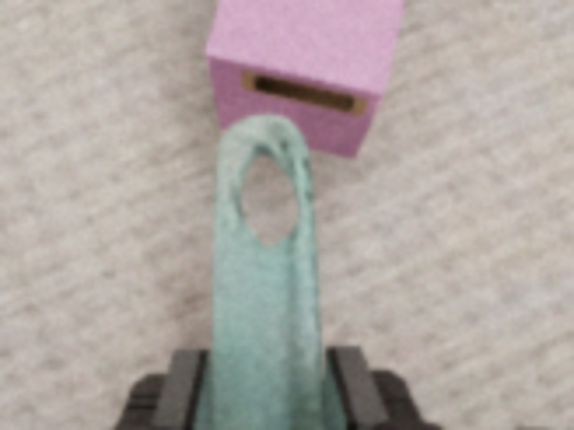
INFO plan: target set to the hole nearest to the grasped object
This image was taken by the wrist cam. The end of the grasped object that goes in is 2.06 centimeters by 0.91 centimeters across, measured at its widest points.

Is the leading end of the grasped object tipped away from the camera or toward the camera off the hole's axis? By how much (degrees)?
0 degrees
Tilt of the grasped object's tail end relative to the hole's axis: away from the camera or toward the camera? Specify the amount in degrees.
0 degrees
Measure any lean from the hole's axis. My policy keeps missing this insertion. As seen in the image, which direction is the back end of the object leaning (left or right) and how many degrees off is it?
Right, 15 degrees
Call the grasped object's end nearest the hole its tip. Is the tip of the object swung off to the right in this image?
No.
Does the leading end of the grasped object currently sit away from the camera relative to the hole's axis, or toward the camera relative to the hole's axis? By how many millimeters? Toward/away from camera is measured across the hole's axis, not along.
Unclear from this view: probably between 9 mm toward and 1 mm away. A closer look or another angle would help.
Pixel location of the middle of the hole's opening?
[303, 93]
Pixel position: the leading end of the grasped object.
[263, 118]
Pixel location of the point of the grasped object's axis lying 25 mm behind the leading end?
[265, 239]
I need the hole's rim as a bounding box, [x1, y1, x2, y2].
[253, 74, 355, 111]
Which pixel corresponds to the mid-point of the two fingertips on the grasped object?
[269, 408]
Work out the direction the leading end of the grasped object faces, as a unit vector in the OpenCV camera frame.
[-0.03, -0.99, 0.15]
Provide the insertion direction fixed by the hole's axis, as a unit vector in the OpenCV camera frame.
[0.22, -0.96, 0.17]
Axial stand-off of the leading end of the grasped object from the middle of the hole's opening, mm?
8 mm
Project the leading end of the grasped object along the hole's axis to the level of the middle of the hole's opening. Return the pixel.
[272, 81]
